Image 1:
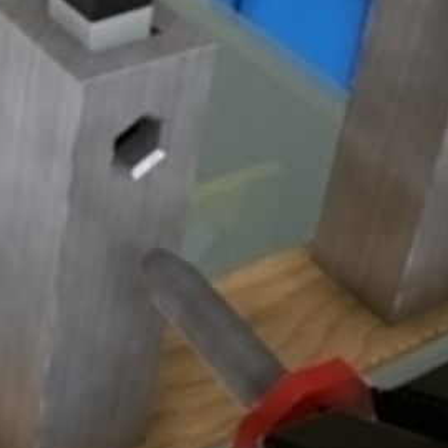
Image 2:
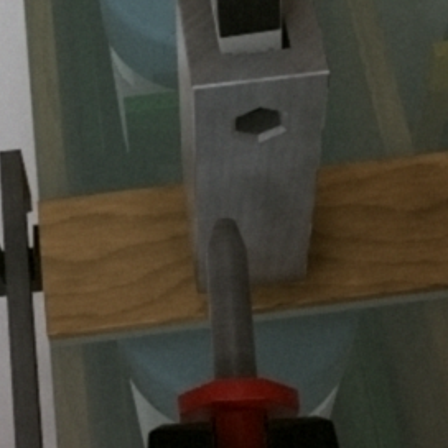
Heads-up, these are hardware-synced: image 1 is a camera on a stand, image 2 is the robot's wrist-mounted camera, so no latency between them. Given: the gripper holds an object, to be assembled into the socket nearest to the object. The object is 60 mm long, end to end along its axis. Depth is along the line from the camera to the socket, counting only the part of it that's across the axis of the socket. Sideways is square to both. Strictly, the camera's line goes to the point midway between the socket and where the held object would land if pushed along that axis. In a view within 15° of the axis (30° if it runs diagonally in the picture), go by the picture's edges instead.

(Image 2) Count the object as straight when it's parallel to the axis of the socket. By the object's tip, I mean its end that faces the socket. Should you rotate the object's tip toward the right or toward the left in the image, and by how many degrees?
Toward the left, 5°
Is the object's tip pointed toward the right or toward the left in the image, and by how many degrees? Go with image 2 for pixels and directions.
Toward the right, 5°
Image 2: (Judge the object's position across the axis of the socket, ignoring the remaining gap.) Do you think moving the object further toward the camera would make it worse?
No
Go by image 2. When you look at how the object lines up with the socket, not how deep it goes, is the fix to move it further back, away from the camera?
No
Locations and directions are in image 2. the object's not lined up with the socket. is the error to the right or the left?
to the left
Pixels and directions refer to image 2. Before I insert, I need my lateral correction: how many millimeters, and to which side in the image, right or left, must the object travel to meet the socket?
7.6 mm, right
